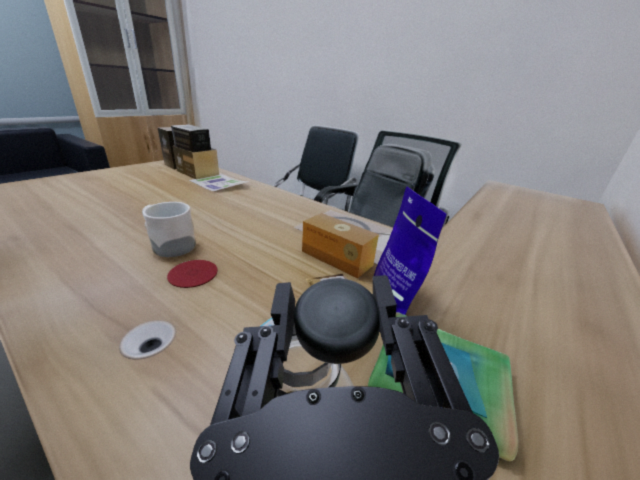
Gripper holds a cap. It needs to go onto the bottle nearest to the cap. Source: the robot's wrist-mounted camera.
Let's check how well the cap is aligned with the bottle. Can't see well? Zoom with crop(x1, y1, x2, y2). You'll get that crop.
crop(180, 220, 440, 480)
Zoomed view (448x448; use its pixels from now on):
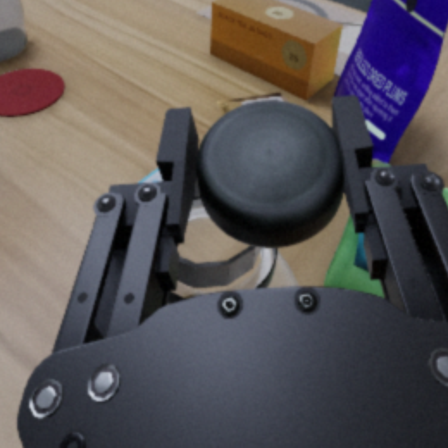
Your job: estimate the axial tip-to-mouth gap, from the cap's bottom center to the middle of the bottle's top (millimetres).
17 mm
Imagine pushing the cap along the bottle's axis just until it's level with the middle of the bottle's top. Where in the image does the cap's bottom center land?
(265, 219)
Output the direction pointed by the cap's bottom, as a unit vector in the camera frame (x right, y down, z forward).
[0.07, 0.75, 0.65]
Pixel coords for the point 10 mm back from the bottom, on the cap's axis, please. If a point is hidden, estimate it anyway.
(269, 157)
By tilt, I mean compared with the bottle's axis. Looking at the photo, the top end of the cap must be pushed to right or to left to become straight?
right
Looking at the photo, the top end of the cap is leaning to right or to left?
left
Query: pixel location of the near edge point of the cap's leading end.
(270, 249)
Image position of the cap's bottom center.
(270, 178)
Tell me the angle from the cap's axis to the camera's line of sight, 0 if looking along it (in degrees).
33°
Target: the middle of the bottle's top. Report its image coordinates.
(207, 215)
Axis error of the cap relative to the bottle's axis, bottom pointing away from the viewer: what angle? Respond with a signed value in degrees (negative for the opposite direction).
13
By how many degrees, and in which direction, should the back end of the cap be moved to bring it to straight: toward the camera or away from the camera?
13°, away from the camera
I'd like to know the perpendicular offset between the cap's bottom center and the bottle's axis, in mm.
18 mm
